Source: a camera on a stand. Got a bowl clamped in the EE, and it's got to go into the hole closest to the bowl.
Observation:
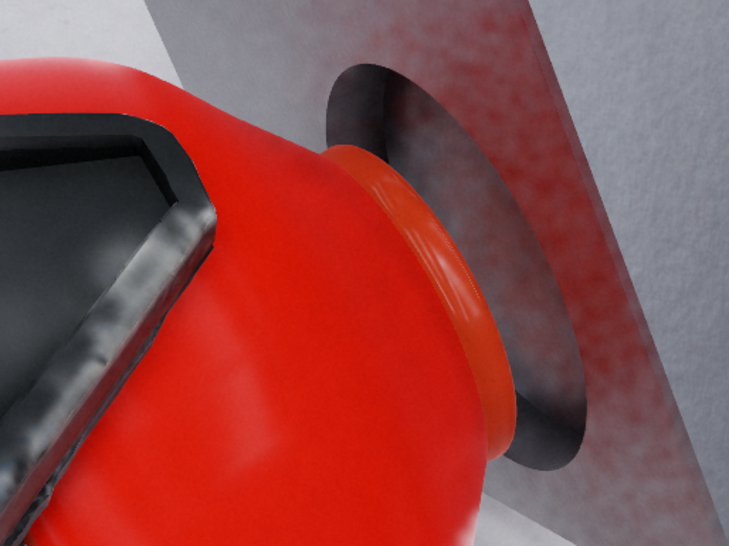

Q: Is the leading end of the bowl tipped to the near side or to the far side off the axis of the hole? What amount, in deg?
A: 0°
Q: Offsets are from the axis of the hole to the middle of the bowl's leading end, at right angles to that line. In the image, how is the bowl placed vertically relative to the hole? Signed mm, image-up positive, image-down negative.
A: -1.7 mm
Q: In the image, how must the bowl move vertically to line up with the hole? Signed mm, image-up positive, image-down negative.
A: +1.7 mm
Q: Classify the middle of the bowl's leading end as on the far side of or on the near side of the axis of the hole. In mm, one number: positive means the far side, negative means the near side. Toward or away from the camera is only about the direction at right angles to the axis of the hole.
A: +3.6
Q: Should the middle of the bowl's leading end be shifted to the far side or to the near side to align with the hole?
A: near side
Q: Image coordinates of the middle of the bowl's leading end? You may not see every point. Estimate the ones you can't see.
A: (413, 301)
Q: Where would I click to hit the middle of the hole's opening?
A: (439, 273)
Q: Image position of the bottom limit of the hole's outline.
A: (545, 471)
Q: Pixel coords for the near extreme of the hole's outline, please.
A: (529, 224)
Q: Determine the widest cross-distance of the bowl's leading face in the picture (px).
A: 351 px
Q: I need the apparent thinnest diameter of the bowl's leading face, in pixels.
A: 119 px
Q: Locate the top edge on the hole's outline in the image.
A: (335, 80)
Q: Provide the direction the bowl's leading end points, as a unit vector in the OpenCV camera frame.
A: [0.87, -0.45, 0.18]
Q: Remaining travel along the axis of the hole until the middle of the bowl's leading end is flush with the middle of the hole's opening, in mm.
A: 4.1 mm
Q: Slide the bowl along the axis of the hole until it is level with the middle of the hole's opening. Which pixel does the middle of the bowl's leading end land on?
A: (437, 288)
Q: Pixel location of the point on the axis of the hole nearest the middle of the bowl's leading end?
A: (414, 286)
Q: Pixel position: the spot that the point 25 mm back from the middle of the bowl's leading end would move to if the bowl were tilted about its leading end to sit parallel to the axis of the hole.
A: (260, 381)
